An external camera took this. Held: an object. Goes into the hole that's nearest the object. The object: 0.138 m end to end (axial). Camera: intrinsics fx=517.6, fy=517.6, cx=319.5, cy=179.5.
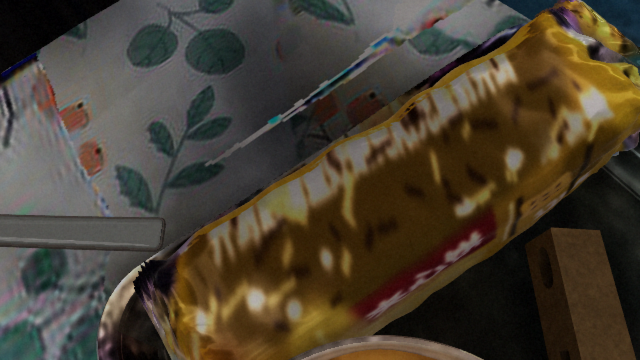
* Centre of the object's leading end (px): [164, 234]
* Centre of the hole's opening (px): [545, 267]
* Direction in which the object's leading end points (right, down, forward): [1.00, 0.04, 0.08]
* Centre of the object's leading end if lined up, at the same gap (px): [159, 251]
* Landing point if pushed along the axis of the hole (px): [530, 252]
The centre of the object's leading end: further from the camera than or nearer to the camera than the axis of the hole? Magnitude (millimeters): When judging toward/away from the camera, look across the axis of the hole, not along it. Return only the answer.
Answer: Further, 9.1 mm
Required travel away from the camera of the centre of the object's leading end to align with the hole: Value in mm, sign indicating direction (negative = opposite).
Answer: -9.1
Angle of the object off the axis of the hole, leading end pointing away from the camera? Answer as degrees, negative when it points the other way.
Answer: -5
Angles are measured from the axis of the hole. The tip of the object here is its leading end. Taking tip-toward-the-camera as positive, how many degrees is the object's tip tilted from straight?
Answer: 5 degrees
